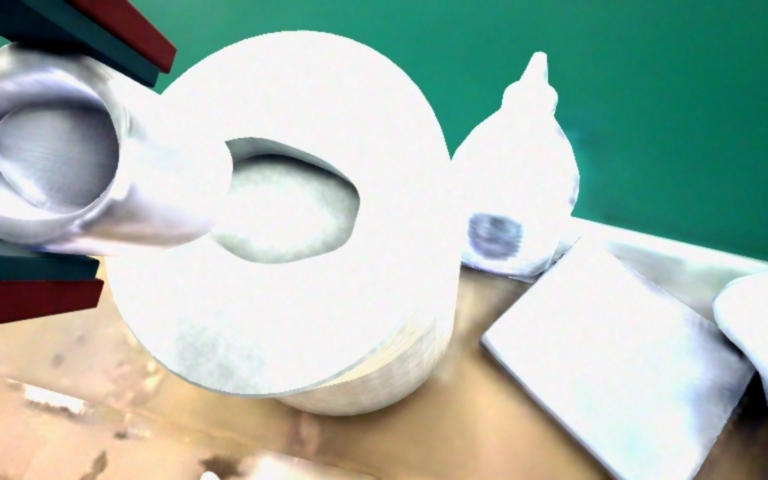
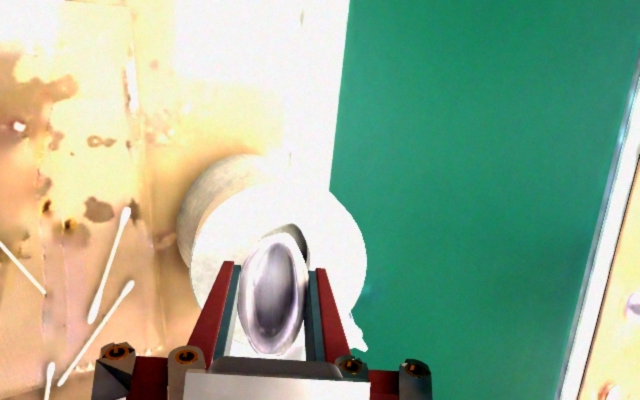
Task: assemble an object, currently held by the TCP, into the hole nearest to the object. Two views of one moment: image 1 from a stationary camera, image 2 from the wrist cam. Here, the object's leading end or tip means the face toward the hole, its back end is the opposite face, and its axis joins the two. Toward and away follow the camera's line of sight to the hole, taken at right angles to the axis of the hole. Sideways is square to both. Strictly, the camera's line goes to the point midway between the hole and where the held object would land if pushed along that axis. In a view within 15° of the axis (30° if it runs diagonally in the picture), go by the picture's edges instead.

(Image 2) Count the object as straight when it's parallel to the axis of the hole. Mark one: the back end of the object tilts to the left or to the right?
left
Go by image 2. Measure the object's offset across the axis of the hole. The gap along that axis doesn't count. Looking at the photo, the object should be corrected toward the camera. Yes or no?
No
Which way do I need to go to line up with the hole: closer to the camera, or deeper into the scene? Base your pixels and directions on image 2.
Deeper into the scene.
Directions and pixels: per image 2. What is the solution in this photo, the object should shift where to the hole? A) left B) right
B
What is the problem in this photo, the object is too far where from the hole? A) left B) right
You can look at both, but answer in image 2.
A
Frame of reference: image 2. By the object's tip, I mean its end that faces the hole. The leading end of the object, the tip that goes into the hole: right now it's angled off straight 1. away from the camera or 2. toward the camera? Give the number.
1
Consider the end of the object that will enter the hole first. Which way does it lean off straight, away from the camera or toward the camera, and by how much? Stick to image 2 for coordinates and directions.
Away from the camera, 8°
